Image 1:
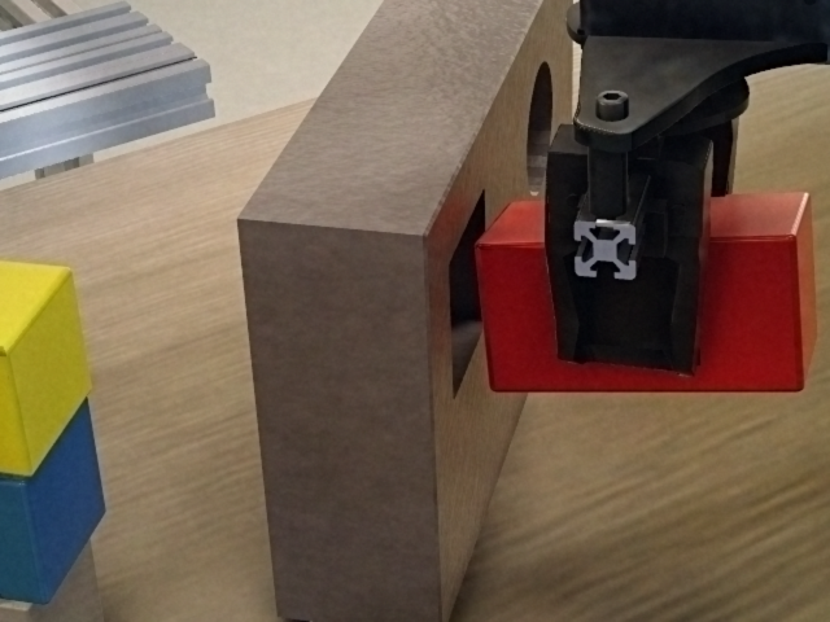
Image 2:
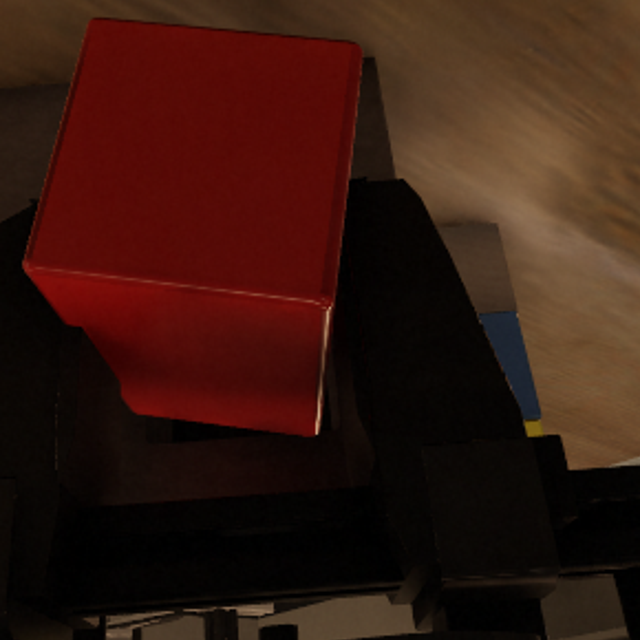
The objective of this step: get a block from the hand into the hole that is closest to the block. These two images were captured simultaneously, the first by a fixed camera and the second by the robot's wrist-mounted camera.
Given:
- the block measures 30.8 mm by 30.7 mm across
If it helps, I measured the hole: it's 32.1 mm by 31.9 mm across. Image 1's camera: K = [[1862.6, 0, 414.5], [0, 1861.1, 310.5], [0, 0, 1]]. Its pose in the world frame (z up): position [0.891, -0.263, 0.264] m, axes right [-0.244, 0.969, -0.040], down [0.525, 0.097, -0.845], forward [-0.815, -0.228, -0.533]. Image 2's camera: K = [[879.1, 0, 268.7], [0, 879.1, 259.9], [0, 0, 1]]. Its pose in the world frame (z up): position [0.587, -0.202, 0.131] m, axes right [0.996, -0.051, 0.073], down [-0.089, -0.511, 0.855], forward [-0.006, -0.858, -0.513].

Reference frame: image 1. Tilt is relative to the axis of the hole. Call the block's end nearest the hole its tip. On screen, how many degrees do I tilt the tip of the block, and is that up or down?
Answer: 6°, up
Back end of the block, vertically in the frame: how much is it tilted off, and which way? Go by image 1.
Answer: 6°, up
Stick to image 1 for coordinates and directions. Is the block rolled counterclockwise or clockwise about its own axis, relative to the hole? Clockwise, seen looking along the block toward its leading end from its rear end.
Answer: Clockwise
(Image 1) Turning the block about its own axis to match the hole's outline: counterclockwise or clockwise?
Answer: Counterclockwise
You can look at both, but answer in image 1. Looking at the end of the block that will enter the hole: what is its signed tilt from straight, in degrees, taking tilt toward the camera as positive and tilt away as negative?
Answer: -5°
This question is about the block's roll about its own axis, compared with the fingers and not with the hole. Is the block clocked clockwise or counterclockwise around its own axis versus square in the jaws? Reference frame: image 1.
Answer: Clockwise
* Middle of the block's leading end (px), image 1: x=497, y=294
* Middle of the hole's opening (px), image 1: x=469, y=293
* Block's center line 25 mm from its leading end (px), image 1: x=620, y=292
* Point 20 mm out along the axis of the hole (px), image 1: x=566, y=302
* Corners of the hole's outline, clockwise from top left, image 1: x=484, y=186, x=487, y=318, x=453, y=402, x=448, y=264
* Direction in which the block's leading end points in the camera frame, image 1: [-0.95, 0.01, 0.30]
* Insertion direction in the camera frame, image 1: [-0.97, -0.10, 0.23]
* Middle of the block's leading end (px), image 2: x=237, y=335
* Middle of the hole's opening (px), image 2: x=238, y=348
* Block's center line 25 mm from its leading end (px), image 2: x=226, y=279
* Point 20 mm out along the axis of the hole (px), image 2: x=228, y=292
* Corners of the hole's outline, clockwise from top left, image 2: x=146, y=275, x=322, y=260, x=341, y=429, x=146, y=445
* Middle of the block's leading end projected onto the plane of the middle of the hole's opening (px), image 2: x=240, y=350
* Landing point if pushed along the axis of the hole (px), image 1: x=468, y=291
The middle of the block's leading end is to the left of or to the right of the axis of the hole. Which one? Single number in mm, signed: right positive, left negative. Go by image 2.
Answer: 0.2
